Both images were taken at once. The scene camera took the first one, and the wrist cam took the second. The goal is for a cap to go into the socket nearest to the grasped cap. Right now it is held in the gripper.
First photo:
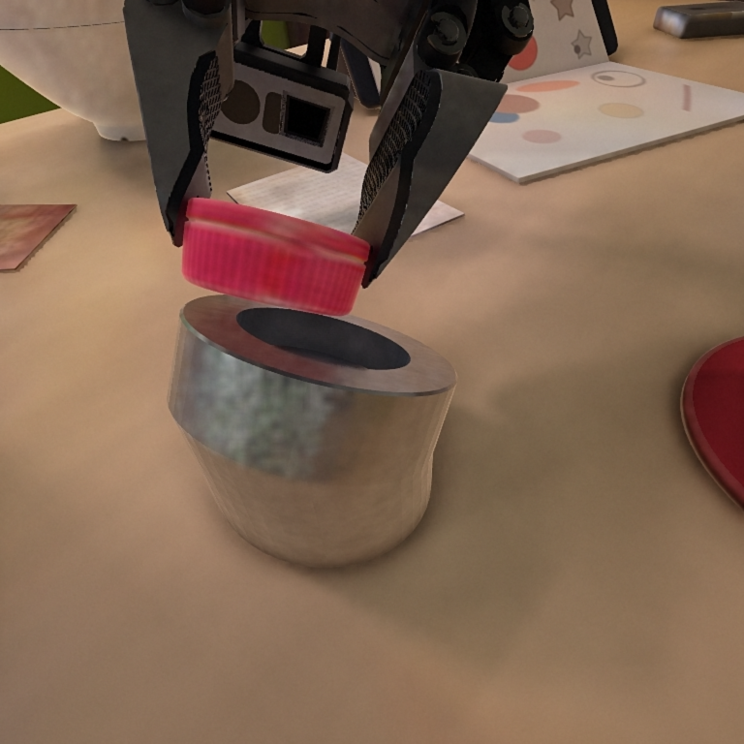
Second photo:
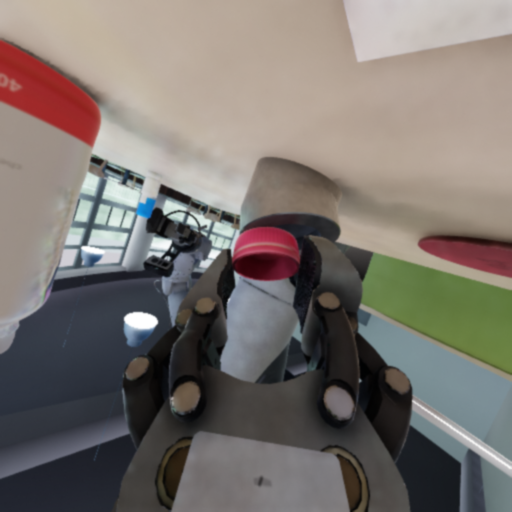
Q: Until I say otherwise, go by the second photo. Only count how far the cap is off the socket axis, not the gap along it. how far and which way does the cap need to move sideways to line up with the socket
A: 14.5 mm right

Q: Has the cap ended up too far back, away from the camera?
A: No

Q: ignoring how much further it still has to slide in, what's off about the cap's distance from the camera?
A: it's too close

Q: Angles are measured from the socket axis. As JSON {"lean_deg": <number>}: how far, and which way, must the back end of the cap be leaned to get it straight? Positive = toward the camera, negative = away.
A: {"lean_deg": -8}

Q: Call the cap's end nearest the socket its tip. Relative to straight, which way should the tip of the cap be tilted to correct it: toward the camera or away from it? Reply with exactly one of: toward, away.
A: toward
